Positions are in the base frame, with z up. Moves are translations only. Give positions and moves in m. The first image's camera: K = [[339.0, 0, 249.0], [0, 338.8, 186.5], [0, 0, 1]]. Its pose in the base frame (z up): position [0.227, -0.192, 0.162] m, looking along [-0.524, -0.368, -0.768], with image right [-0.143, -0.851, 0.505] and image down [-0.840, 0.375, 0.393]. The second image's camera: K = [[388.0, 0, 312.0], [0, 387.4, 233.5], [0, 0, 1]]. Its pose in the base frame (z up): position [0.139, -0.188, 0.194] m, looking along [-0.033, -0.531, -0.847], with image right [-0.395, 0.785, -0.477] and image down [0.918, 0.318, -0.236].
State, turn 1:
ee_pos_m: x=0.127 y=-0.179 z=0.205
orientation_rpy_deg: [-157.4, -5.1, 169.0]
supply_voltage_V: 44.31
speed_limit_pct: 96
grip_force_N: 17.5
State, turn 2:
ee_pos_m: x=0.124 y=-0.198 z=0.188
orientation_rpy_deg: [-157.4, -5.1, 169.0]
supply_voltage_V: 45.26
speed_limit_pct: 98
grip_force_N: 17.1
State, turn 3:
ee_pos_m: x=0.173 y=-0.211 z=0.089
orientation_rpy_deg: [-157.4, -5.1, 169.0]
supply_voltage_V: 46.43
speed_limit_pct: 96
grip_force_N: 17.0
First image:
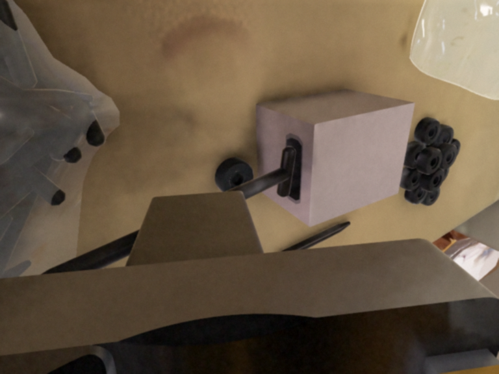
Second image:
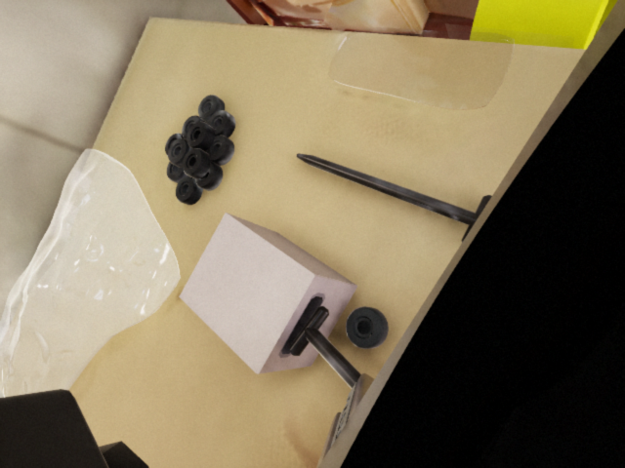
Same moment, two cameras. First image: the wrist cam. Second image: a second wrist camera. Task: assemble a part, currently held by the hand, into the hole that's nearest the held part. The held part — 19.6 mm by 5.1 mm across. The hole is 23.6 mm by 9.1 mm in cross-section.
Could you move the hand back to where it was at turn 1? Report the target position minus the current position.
x=-0.046 y=0.032 z=0.116
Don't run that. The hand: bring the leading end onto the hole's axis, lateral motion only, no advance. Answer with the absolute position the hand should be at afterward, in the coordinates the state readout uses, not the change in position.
x=0.173 y=-0.211 z=0.089
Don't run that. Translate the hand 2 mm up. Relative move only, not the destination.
x=0.000 y=0.000 z=0.002
